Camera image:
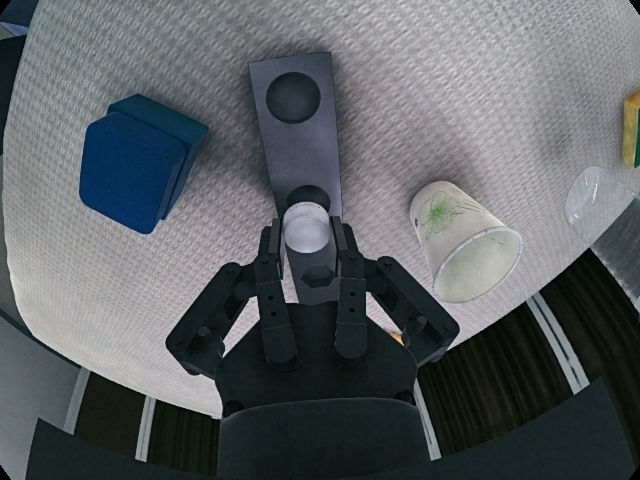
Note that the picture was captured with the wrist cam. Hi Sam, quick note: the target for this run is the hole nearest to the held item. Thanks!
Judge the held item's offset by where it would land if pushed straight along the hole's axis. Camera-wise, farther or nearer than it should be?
Farther
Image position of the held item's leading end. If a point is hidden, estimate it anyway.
[306, 220]
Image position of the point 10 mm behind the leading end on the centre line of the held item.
[306, 229]
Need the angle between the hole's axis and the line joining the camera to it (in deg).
32
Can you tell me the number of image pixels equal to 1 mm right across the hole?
1.4
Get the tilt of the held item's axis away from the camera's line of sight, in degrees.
35
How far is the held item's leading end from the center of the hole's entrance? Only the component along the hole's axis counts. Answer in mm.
10 mm
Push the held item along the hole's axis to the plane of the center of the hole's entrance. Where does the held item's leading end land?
[305, 213]
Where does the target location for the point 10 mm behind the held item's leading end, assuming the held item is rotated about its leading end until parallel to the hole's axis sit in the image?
[306, 229]
